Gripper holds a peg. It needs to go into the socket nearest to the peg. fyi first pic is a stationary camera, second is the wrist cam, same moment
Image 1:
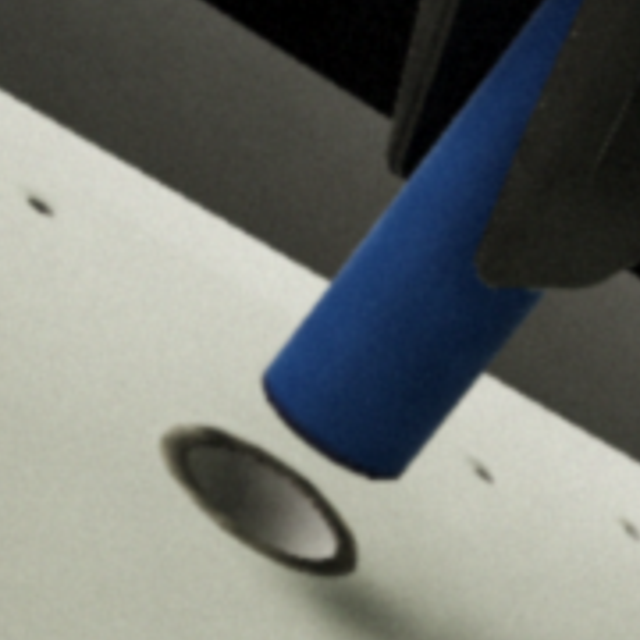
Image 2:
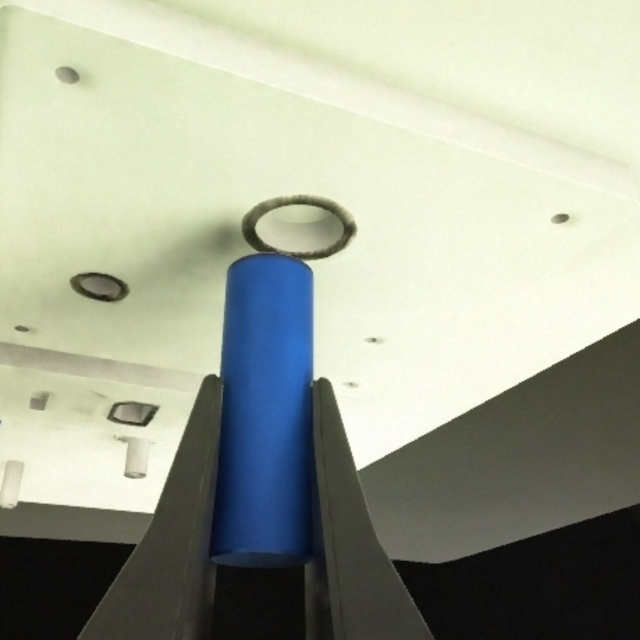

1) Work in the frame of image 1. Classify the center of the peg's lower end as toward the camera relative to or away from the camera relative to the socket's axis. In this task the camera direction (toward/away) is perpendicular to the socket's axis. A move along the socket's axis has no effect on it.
toward
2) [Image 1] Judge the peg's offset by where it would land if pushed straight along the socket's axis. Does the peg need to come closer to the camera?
No.
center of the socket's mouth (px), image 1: (265, 499)
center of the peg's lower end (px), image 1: (330, 427)
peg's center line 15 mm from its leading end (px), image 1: (427, 302)
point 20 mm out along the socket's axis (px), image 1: (385, 341)
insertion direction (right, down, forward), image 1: [-0.62, 0.75, 0.22]
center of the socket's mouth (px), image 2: (299, 231)
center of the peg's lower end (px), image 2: (270, 273)
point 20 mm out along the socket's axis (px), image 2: (298, 323)
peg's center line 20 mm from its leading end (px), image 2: (266, 377)
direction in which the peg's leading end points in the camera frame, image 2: [0.01, -0.88, 0.47]
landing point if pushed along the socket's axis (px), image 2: (272, 218)
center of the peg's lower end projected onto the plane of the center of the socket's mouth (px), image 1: (255, 526)
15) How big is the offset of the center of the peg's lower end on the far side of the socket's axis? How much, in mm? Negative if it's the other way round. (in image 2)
-4
